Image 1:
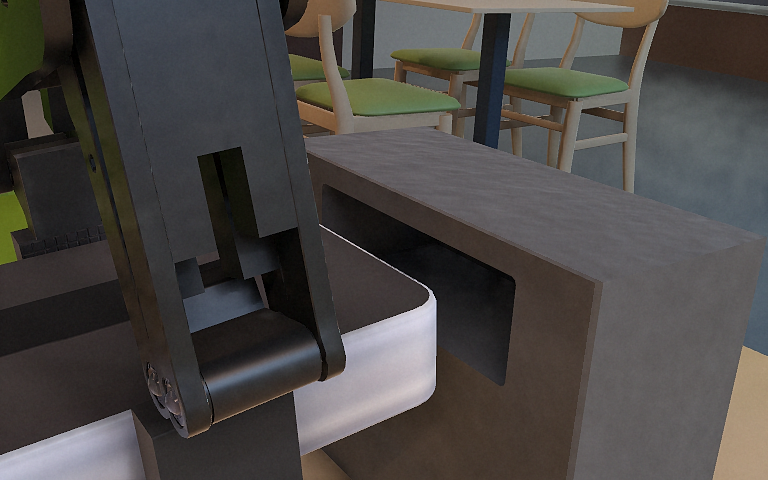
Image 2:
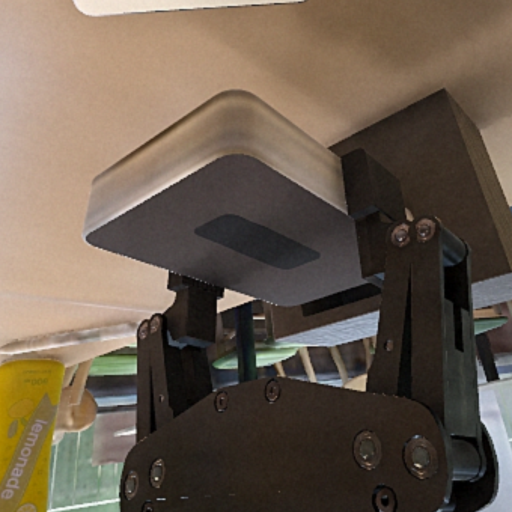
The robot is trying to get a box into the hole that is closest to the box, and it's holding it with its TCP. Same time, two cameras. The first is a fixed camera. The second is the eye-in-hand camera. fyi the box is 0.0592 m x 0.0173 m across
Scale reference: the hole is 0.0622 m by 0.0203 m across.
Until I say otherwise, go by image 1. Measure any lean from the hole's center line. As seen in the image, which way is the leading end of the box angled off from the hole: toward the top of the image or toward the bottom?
top
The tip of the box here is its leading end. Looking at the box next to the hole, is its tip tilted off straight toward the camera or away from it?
Its tip is tilted off toward the camera.
